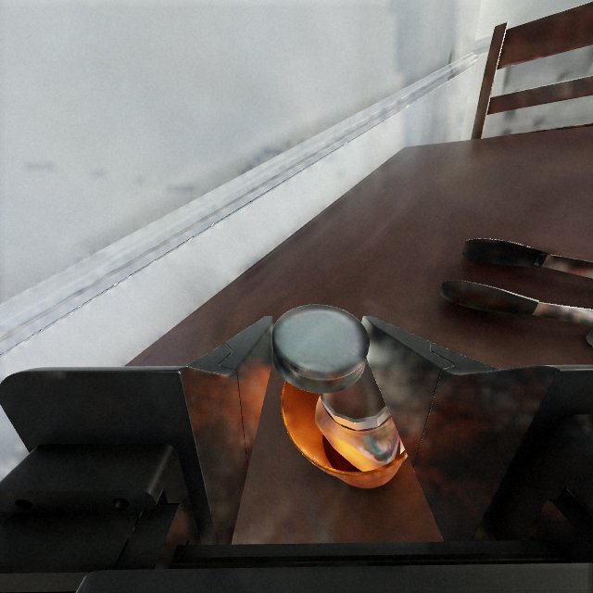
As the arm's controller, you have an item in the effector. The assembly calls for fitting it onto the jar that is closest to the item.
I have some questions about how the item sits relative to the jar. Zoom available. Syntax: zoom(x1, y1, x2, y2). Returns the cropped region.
zoom(230, 270, 440, 480)
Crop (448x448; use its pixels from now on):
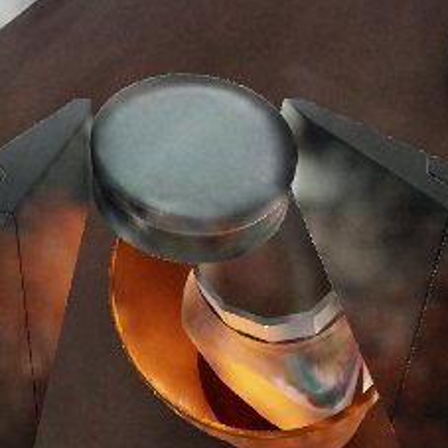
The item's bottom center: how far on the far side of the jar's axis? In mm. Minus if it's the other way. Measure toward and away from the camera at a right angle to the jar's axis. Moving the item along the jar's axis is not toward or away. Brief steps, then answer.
Bottom at (188, 176), jar at (266, 240)
Gap along the axis ≈ 17.9 mm
Pushed straight on, it lands at (204, 218)
Its miss has a component of 37.1 px further from the camera
Scale that way ≈ 4.06 px/mm
Offset = 37.1 / 4.06 = 9.1 mm
Answer: +9.1
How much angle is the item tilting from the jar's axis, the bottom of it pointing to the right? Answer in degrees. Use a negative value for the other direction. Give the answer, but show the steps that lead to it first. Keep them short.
Bottom at (188, 176)
10 mm back along its center line: (191, 142)
If it were straight, that would be at (178, 148)
The difference has a component of 14.6 px to the right
At about 4.9 px/mm, that's 14.6 / 4.9 = 3.0 mm
Its upper end leans asin(3.0 / 10) = 17° that way, so its bottom points to the left
Answer: -17
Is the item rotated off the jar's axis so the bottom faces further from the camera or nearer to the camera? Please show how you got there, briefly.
Bottom at (188, 176)
10 mm back along its center line: (191, 142)
If it were straight, that would be at (178, 148)
The difference has a component of 3.6 px further from the camera
At about 3.9 px/mm, that's 3.6 / 3.9 = 0.9 mm
Its upper end leans asin(0.9 / 10) = 5° that way, so its bottom points nearer to the camera
Answer: nearer
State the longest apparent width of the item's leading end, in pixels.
199
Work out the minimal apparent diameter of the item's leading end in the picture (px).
150
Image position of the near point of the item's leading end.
(212, 264)
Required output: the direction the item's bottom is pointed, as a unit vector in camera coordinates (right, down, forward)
[-0.01, 0.83, 0.56]
